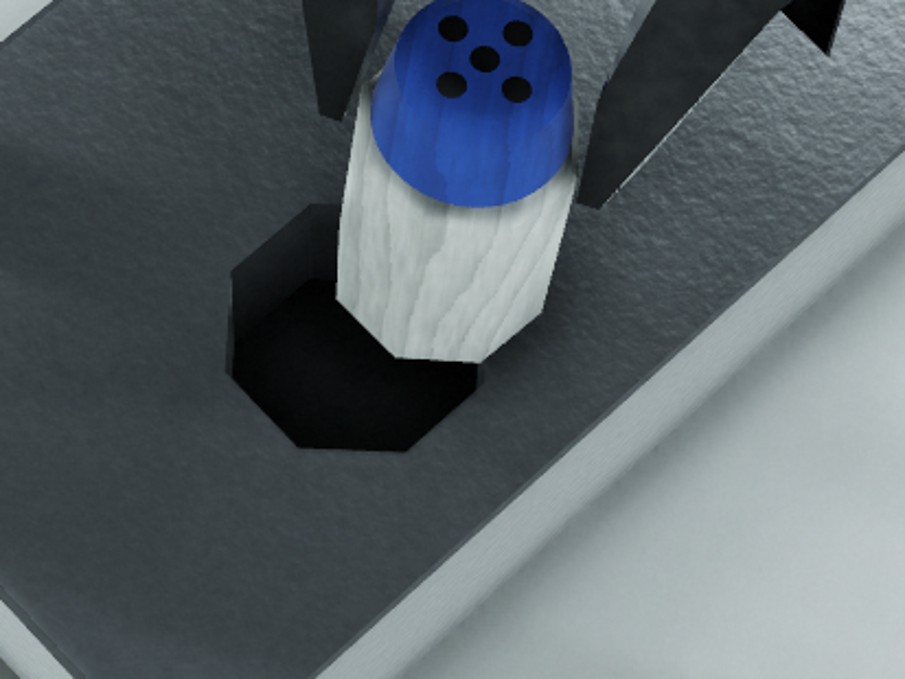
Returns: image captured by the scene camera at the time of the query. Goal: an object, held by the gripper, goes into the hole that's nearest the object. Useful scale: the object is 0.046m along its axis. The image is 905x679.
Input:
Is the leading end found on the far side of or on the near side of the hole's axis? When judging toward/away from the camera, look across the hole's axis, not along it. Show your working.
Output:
Leading end at [438, 274], hole at [357, 326]
Gap along the axis ≈ 1.6 mm
Pushed straight in, it lands at [438, 279]
Its miss has a component of 53.5 px to the far side
Scale that way ≈ 8.73 px/mm
Offset = 53.5 / 8.73 = 6.1 mm
Final answer: far side
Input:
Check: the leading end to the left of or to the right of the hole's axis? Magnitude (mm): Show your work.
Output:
Leading end at [438, 274], hole at [357, 326]
Gap along the axis ≈ 1.6 mm
Pushed straight in, it lands at [438, 279]
Its miss has a component of 76.9 px right
Scale that way ≈ 9.26 px/mm
Offset = 76.9 / 9.26 = 8.3 mm
Final answer: right, 8.3 mm
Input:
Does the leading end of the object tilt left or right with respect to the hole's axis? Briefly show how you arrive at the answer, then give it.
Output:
Leading end at [438, 274]
30 mm back along its center line: [467, 139]
If it were straight, that would be at [449, 175]
The difference has a component of 15.3 px right
At about 9.91 px/mm, that's 15.3 / 9.91 = 1.5 mm
Its back end leans asin(1.5 / 30) = 3° that way, so its leading end points left
Final answer: left
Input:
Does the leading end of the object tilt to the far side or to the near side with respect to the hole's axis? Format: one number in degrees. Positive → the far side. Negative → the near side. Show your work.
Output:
Leading end at [438, 274]
30 mm back along its center line: [467, 139]
If it were straight, that would be at [449, 175]
The difference has a component of 39.0 px to the far side
At about 9.22 px/mm, that's 39.0 / 9.22 = 4.2 mm
Its back end leans asin(4.2 / 30) = 8° that way, so its leading end points to the near side
Final answer: -8
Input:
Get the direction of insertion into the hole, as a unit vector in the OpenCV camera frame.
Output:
[-0.09, 0.34, 0.94]
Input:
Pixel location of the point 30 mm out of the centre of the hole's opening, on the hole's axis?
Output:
[362, 231]
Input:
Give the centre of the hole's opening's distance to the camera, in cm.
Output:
40.9 cm
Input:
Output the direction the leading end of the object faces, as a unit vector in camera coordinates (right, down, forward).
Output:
[-0.15, 0.47, 0.87]
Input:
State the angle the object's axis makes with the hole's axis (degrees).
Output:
9°
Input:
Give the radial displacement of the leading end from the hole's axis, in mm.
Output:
10.3 mm
